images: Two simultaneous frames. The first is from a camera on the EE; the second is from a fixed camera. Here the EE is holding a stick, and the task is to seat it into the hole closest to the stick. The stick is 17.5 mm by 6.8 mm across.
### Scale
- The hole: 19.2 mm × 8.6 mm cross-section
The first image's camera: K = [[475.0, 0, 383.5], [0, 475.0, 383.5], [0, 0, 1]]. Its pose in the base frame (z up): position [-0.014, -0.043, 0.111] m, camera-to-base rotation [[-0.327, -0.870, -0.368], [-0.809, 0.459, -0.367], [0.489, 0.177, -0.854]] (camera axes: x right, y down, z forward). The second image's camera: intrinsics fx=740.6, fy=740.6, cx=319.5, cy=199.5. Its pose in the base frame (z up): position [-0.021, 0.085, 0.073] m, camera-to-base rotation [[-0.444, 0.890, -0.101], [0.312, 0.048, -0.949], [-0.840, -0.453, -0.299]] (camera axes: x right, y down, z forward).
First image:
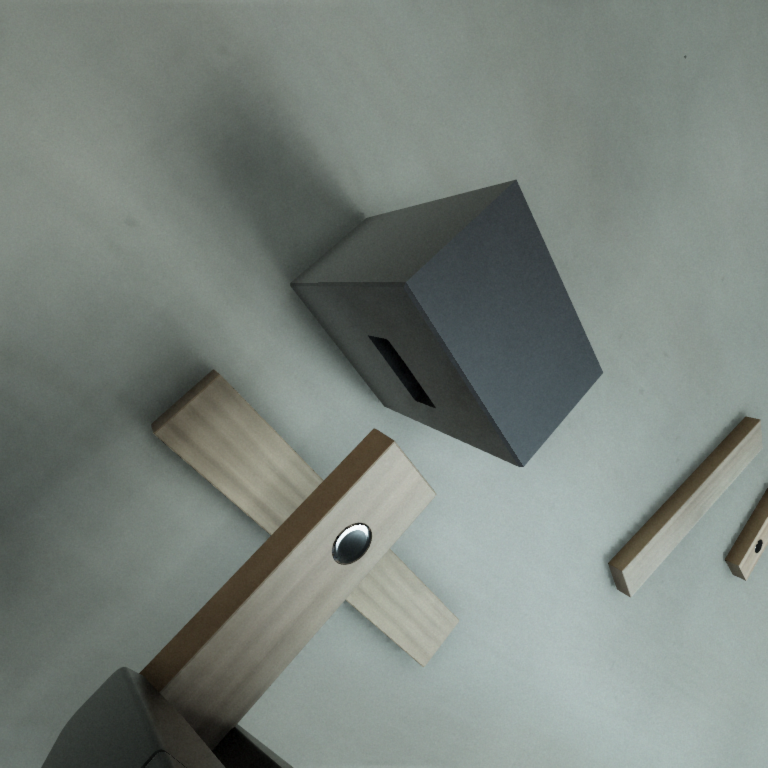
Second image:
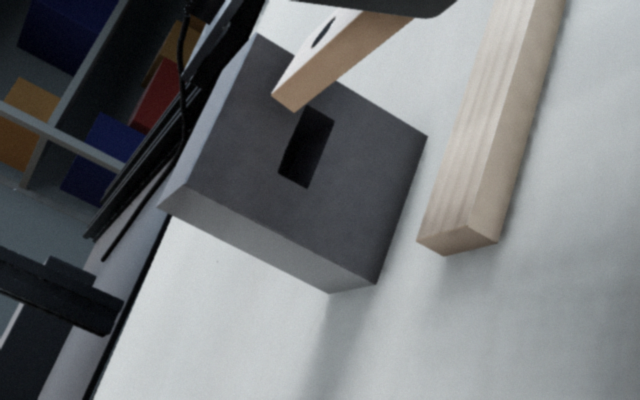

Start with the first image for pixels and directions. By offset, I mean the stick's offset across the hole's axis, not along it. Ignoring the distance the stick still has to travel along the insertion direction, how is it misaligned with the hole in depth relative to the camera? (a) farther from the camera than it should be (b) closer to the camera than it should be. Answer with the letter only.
b
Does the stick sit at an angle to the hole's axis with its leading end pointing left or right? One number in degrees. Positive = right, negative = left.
-1
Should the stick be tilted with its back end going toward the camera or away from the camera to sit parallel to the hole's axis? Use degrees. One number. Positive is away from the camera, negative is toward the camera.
-1
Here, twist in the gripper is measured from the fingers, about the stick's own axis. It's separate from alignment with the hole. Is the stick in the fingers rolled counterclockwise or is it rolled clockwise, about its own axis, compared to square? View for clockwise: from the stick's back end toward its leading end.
clockwise
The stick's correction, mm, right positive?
-13 mm
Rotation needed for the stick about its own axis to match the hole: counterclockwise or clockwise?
counterclockwise
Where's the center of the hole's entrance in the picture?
(402, 372)
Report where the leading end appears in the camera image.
(407, 461)
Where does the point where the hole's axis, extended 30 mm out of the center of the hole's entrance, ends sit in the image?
(295, 479)
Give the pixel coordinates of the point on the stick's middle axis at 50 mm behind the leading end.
(198, 690)
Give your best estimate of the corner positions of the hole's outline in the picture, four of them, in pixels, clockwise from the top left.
(367, 335), (388, 339), (437, 409), (415, 400)
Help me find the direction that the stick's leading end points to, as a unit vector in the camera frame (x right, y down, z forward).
[0.68, -0.69, 0.24]
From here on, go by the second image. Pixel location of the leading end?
(300, 75)
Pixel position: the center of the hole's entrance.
(306, 146)
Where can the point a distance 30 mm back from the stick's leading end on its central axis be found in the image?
(366, 16)
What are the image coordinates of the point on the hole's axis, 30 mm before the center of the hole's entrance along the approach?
(367, 106)
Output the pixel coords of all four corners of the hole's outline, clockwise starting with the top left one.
(305, 103), (335, 121), (307, 189), (276, 172)
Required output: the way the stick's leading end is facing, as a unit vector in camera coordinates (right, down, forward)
[-0.43, 0.21, 0.88]
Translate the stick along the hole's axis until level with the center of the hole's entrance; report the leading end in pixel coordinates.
(277, 95)
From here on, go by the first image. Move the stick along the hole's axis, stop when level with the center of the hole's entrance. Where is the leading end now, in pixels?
(454, 410)
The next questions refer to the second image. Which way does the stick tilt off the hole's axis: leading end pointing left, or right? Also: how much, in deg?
left, 1 degree
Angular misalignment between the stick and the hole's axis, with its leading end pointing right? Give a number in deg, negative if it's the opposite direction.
-1
